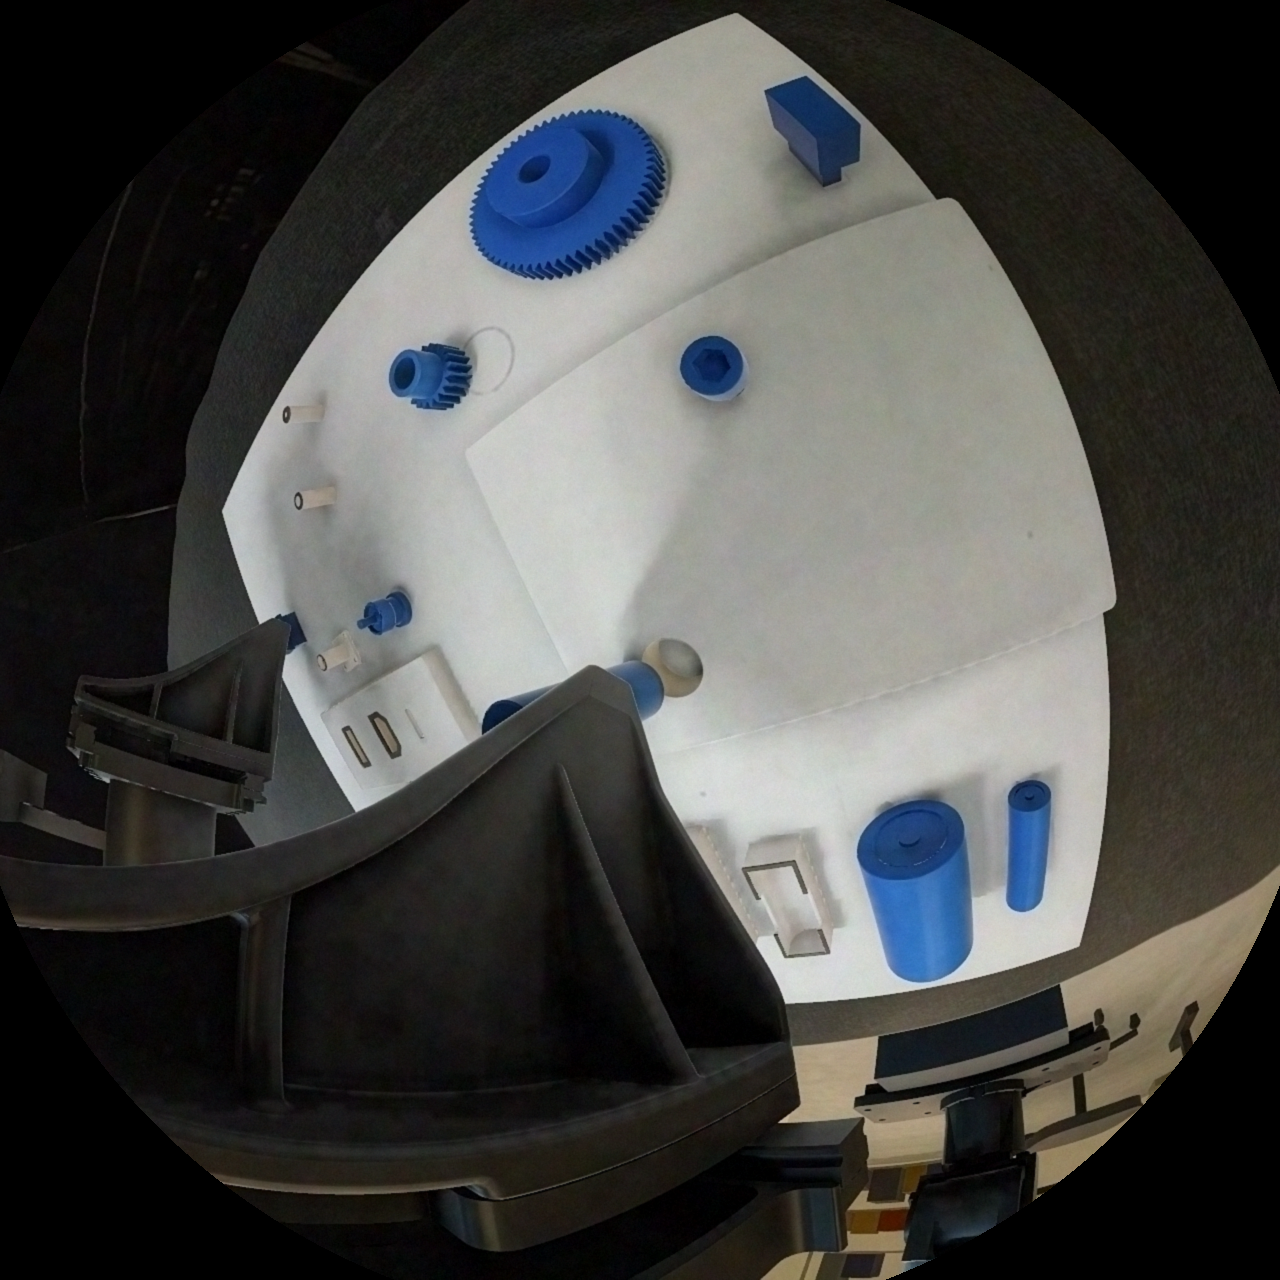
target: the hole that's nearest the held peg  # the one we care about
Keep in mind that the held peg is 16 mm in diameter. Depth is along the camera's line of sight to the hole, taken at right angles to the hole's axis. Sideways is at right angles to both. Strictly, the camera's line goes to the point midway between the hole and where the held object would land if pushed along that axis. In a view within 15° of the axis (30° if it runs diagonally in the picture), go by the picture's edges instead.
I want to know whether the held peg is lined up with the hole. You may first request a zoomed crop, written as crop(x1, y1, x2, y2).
crop(530, 560, 730, 760)
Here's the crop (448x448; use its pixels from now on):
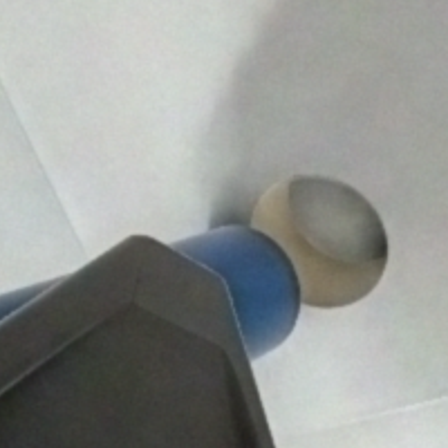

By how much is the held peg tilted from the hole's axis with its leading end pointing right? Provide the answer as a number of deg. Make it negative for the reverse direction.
12.7
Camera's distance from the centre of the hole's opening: 12.4 cm
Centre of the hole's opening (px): (317, 243)

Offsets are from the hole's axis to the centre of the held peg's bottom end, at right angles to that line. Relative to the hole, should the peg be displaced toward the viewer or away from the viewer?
Toward the viewer
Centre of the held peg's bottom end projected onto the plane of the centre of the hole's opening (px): (252, 278)
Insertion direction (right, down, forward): [0.36, -0.33, 0.87]
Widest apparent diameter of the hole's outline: 143 px
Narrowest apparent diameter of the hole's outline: 125 px
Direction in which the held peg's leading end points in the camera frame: [0.47, -0.11, 0.88]
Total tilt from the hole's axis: 14.0°
